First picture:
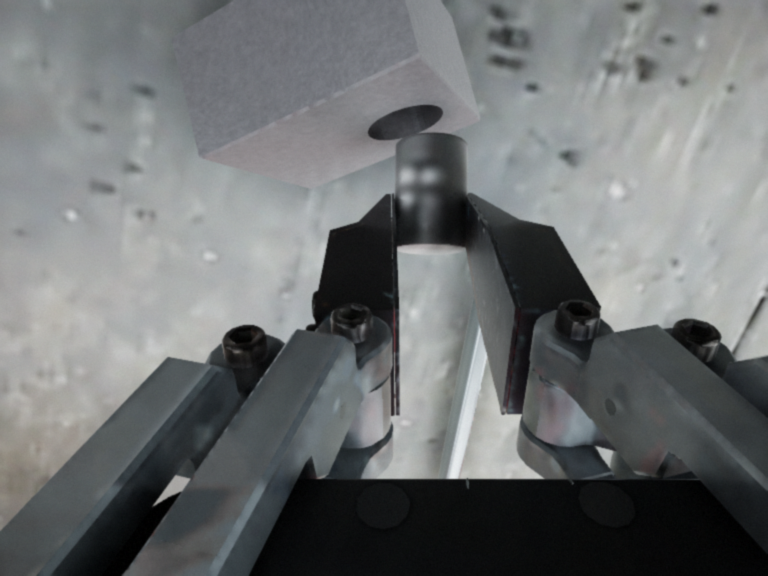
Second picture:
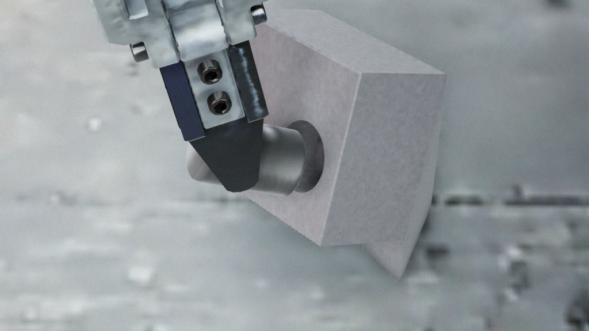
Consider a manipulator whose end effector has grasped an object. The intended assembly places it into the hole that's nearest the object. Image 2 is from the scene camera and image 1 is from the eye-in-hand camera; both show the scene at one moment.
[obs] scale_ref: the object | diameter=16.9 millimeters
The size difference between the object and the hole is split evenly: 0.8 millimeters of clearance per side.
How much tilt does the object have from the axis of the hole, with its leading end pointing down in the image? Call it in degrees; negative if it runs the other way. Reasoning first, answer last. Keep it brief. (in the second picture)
Leading end at (290,163)
10 mm back along its center line: (255,157)
If it were straight, that would be at (259,164)
The difference has a component of 7.3 px up in the image
At about 4.02 px/mm, that's 7.3 / 4.02 = 1.8 mm
Its tail end leans asin(1.8 / 10) = 10° that way, so its leading end points down in the image
Answer: 10

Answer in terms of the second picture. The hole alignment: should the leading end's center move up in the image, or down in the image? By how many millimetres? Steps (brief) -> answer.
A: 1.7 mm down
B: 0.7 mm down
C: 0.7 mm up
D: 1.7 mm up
Leading end at (290,163), hole at (301,156)
Gap along the axis ≈ 7.2 mm
Pushed straight in, it lands at (312,162)
Its miss has a component of 6.6 px down in the image
Scale that way ≈ 3.91 px/mm
Offset = 6.6 / 3.91 = 1.7 mm
Answer: D

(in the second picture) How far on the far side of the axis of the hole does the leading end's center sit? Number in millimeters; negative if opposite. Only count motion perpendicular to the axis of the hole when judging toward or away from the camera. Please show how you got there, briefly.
The second picture: leading end at (290,163), hole at (301,156)
The first picture: leading end at (431,144), hole at (405,123)
Let g be the gap along the axis, d the offset away from the second picture's camera, and s the offset downward in the second picture
s ≈ 1.7 mm
In the second picture it looks 2.7 mm out along the axis: 0.78 g + 0.63 d = 2.7
In the first picture it looks 4.7 mm across the axis (right is positive): -0.78 d + 0.63 s = 4.7
Solving: g = 7.2 mm, d = -4.7 mm
Answer: -4.7

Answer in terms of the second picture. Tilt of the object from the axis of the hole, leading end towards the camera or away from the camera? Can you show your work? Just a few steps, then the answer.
If it were straight, the object would be seen about 51° from end-on
It's seen about 63° from end-on
Its tail end leans 63 - 51 = 12° away from the camera, so its leading end points towards the camera
Answer: Towards
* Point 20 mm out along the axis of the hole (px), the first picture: (426,202)
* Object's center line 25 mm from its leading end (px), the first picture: (430,249)
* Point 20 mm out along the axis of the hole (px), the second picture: (238,158)
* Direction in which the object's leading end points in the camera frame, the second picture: [0.88, 0.16, 0.45]
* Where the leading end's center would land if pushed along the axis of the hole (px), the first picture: (423,115)

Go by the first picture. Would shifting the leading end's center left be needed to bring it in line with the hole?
Yes

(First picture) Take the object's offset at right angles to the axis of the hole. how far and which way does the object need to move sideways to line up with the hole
4.7 mm left
